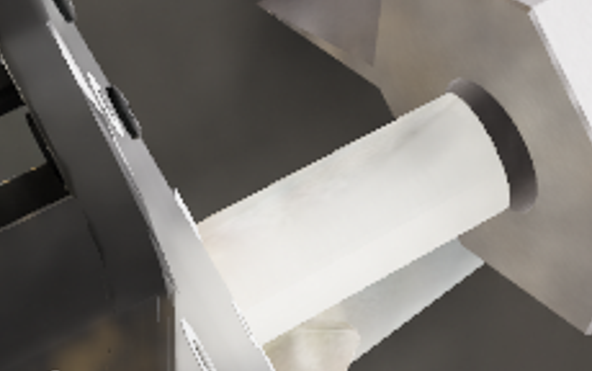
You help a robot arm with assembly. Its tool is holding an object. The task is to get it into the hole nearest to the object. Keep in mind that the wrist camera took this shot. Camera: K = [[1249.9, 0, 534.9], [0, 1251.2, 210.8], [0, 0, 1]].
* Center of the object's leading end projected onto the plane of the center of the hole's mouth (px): (486, 145)

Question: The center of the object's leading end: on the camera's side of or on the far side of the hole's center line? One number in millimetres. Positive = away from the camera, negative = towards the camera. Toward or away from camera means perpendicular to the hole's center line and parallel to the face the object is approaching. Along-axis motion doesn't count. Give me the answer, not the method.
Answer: +0.8
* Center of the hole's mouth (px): (489, 146)
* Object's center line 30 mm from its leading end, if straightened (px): (298, 255)

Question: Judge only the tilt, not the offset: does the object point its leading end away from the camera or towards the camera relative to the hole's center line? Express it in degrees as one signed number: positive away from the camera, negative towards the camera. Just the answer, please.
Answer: -10
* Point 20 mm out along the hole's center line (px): (374, 214)
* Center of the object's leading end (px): (477, 150)
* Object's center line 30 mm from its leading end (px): (288, 252)
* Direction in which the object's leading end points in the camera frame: [0.84, -0.47, 0.27]
